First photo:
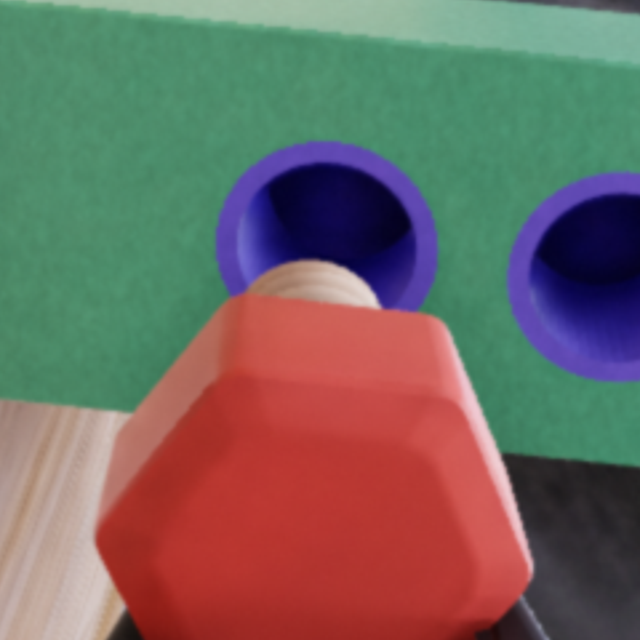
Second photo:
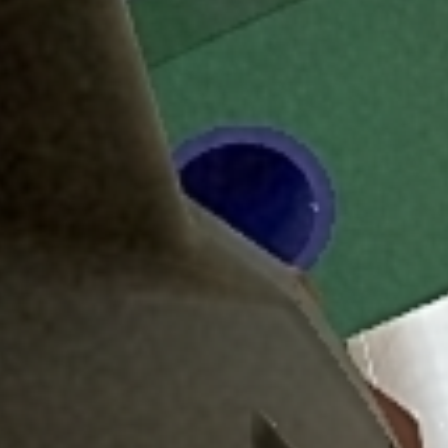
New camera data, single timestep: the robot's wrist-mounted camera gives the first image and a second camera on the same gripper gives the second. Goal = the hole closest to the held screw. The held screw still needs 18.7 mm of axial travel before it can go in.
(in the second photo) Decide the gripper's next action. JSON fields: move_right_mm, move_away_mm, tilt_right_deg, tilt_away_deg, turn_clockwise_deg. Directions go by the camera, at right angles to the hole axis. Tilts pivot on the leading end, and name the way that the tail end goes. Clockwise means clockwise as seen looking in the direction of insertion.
{"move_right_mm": 0.4, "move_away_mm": -0.1, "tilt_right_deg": 7, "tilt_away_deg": -1, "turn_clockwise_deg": 0}
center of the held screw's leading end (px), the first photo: (308, 326)
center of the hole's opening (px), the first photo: (326, 249)
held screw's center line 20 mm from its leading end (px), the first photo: (312, 447)
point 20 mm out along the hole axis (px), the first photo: (301, 332)
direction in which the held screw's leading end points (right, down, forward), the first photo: [-0.08, -0.33, 0.94]
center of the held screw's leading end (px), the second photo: (257, 308)
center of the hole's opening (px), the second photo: (238, 216)
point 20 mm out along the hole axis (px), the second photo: (263, 313)
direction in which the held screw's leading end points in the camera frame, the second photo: [0.05, -0.58, 0.81]
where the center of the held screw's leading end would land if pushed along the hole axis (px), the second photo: (235, 217)
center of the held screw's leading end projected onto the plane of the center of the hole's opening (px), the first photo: (331, 249)
